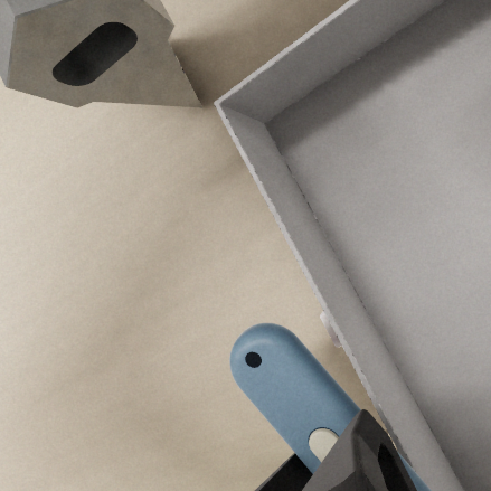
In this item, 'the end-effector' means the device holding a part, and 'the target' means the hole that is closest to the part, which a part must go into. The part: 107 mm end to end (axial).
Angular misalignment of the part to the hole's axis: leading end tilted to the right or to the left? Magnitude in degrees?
Left, 12°
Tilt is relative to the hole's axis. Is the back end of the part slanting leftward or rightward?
It slants rightward.
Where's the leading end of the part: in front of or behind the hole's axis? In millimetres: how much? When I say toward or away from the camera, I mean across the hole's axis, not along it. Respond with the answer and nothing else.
Behind, 13.6 mm
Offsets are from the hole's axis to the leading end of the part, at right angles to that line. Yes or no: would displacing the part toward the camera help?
Yes
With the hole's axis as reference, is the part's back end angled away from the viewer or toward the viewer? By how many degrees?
Away, 2°
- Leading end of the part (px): x=242, y=332
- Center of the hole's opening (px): x=95, y=56
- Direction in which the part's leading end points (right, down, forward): [-0.66, -0.75, 0.03]
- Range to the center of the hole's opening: 17.5 cm
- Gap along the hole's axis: 121.2 mm
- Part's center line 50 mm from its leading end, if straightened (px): x=306, y=452
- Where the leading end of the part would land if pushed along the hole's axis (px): x=105, y=75
